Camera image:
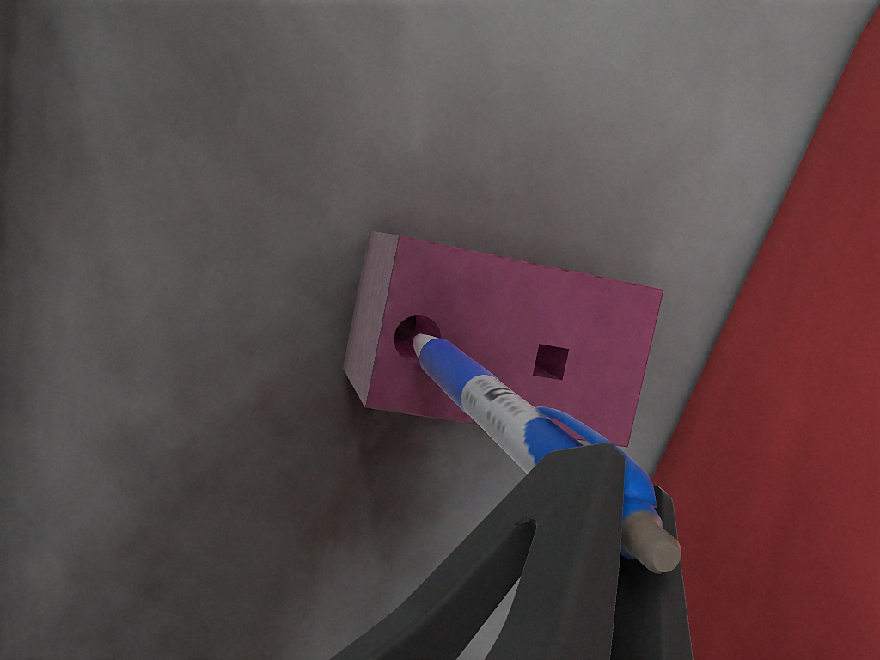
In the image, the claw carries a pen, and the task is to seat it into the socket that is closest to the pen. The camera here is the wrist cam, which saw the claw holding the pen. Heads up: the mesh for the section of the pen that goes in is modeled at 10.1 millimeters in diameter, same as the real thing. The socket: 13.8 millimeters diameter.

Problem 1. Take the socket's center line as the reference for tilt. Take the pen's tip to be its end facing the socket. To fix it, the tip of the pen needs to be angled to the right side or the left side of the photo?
It needs to be angled to the right side.

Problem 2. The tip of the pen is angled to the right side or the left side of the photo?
It is angled to the left side.

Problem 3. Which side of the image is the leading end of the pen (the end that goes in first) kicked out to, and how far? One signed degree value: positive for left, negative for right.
2°

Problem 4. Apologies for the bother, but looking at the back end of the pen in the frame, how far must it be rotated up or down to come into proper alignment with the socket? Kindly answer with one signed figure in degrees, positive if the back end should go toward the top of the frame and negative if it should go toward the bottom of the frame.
+3°
